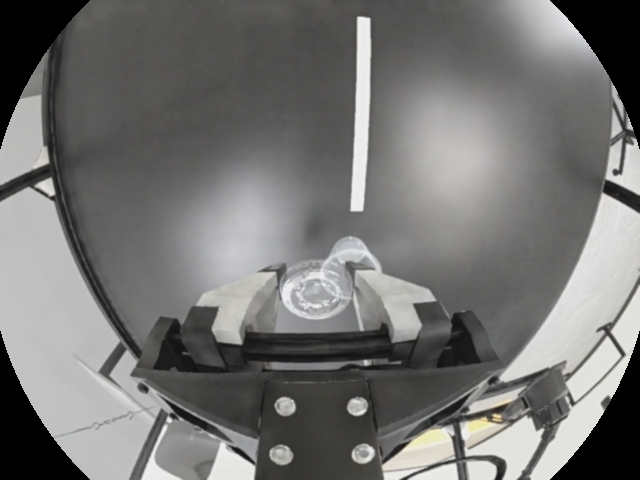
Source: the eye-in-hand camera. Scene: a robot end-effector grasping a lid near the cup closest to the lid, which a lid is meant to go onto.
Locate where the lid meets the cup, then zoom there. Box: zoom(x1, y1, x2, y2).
zoom(220, 190, 430, 400)
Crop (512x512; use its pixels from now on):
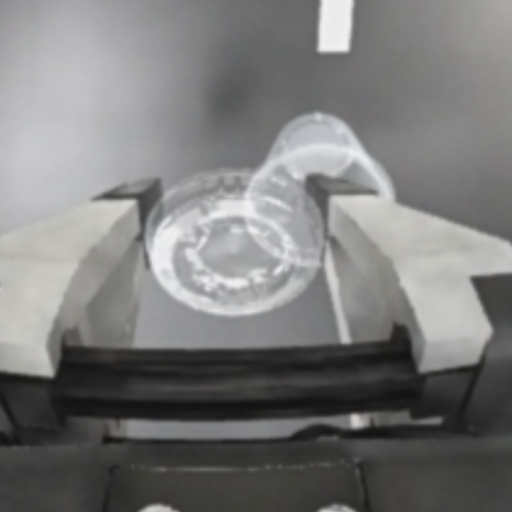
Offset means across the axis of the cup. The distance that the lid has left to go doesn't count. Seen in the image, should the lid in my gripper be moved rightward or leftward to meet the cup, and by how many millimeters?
Rightward, 22 mm
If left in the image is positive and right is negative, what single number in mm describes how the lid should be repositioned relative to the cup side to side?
-22 mm
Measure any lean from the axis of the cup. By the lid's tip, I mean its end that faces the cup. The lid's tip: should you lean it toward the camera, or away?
away
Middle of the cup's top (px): (319,211)
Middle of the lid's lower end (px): (234,242)
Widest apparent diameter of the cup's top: 154 px
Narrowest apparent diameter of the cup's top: 123 px
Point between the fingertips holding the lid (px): (232,183)
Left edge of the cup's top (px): (241,207)
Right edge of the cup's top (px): (395,214)
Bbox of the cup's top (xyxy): [241, 144, 395, 268]
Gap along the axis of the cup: 15 mm
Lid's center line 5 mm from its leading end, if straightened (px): (232,254)
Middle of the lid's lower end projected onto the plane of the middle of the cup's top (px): (240,207)
